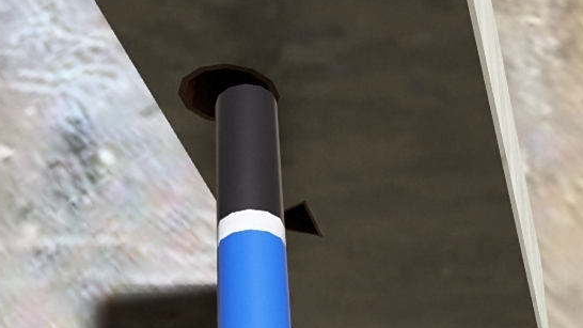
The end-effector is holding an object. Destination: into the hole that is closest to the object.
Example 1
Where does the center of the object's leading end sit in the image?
[245, 95]
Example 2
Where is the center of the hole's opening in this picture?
[228, 95]
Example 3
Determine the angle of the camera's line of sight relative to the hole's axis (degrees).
54
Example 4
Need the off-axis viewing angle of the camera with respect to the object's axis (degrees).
48
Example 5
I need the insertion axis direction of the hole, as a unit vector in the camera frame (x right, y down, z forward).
[0.11, -0.78, 0.61]
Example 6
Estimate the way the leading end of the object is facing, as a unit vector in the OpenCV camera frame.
[0.02, -0.72, 0.69]
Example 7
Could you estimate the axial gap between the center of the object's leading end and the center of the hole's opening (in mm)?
3
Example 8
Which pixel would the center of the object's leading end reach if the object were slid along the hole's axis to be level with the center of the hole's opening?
[247, 77]
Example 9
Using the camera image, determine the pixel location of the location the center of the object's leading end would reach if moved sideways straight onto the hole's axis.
[226, 112]
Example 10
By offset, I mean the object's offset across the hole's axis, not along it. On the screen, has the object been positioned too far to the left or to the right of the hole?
It has been positioned too far to the right.
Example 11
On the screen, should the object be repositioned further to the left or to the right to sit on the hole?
It should be repositioned further to the left.
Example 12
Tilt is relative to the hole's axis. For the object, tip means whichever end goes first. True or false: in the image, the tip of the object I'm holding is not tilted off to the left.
False
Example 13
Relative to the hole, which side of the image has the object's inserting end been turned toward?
Left
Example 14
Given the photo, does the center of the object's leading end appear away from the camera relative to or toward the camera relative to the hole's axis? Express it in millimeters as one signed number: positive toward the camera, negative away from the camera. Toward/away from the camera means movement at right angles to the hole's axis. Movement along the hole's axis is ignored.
4
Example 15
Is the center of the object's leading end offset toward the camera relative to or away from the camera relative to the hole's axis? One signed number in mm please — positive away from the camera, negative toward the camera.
-4
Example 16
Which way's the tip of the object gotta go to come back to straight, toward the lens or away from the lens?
Toward
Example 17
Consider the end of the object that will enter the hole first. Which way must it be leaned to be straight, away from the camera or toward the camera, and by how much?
Toward the camera, 6°
